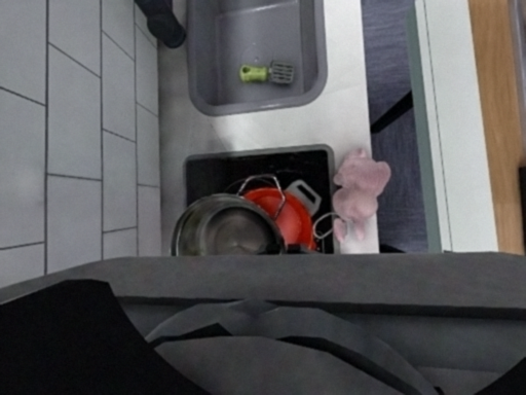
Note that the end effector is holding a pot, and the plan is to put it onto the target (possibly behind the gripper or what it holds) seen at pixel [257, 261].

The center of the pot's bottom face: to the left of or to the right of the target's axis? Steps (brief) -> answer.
Leading end at (238, 244), target at (257, 261)
Gap along the axis ≈ 45.8 mm
Pushed straight on, it lands at (248, 235)
Its miss has a component of 8.9 px to the left
Scale that way ≈ 0.81 px/mm
Offset = 8.9 / 0.81 = 11.0 mm
Answer: Left
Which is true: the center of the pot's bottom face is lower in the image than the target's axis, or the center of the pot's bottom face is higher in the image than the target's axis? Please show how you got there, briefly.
Leading end at (238, 244), target at (257, 261)
Gap along the axis ≈ 45.8 mm
Pushed straight on, it lands at (248, 235)
Its miss has a component of 25.9 px toward the top of the picture
Scale that way ≈ 0.83 px/mm
Offset = 25.9 / 0.83 = 31.2 mm
Answer: Higher
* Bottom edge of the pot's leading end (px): (239, 285)
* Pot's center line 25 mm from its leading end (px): (226, 255)
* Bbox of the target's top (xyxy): [185, 148, 341, 380]
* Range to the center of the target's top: 21.5 cm
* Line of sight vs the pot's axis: 28°
